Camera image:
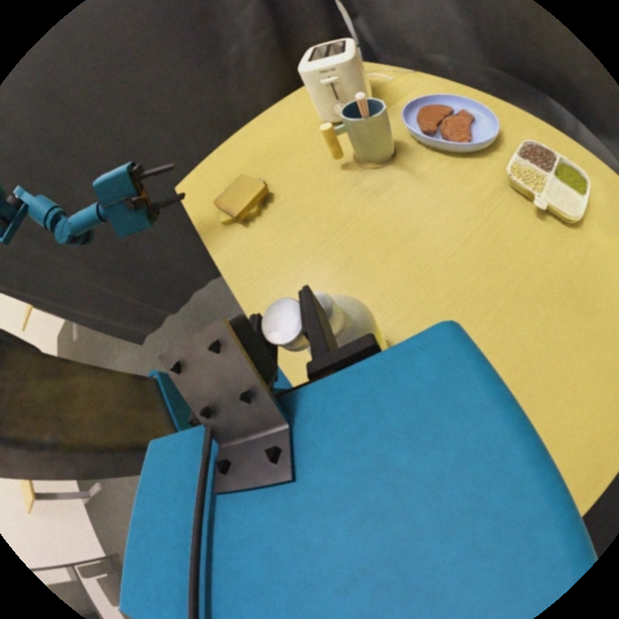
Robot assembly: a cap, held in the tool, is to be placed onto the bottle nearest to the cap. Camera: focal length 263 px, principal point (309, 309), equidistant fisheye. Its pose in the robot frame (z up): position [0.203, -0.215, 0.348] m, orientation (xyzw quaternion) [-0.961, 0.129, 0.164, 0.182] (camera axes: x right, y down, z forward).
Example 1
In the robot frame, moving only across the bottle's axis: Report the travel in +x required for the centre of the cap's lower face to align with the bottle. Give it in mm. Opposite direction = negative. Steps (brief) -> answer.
Move right ≈ 10.8 mm, along [0.98, -0.20, 0.00]
Move down in the image ≈ -13.5 mm, along [-0.20, -0.98, 0.00]
x: 10.8 × 0.98 + -13.5 × -0.2 = 13.3 mm
Final answer: 13.3
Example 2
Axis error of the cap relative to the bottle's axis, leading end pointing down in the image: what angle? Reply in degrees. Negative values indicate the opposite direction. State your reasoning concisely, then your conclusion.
Leading end at (297, 330)
20 mm back along its center line: (283, 321)
If it were straight, that would be at (284, 322)
The difference has a component of 0.9 px up in the image
At about 1.65 px/mm, that's 0.9 / 1.65 = 0.5 mm
Its back end leans asin(0.5 / 20) = 1° that way, so its leading end points down in the image
Final answer: 1
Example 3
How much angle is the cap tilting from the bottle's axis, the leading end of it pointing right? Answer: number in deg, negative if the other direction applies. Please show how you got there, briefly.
Leading end at (297, 330)
20 mm back along its center line: (283, 321)
If it were straight, that would be at (284, 322)
The difference has a component of 0.3 px left
At about 1.55 px/mm, that's 0.3 / 1.55 = 0.2 mm
Its back end leans asin(0.2 / 20) = 1° that way, so its leading end points right
Final answer: 1
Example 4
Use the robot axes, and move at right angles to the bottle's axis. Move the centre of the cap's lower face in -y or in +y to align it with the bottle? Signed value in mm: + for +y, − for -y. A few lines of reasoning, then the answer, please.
Move right ≈ 10.8 mm, along [0.98, -0.20, 0.00]
Move down in the image ≈ -13.5 mm, along [-0.20, -0.98, 0.00]
y: 10.8 × -0.2 + -13.5 × -0.98 = 11.1 mm
Final answer: 11.1
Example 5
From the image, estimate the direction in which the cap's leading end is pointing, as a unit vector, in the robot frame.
[0.00, -0.03, -1.00]
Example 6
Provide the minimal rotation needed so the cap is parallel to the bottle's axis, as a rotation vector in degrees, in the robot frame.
[2, 0, 0]
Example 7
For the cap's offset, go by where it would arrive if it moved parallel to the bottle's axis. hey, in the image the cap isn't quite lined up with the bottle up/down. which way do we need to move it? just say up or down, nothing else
up
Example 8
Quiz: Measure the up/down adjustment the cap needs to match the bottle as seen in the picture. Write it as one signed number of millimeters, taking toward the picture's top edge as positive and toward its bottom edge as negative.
+13.5 mm
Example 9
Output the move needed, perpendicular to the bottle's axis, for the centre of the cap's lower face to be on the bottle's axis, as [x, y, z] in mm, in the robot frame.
[13.3, 11.1, 0.0]
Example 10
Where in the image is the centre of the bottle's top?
(315, 310)
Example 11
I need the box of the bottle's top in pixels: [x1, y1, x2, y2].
[296, 291, 335, 330]
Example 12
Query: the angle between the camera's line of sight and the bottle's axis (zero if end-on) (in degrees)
27°
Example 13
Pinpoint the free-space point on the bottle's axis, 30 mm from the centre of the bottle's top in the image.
(297, 293)
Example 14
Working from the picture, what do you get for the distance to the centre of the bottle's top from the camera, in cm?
17.3 cm
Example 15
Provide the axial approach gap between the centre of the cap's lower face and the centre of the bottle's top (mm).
3.6 mm
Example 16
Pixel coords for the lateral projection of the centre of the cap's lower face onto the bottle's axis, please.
(313, 308)
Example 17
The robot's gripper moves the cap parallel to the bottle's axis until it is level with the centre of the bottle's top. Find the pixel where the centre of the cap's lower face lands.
(300, 331)
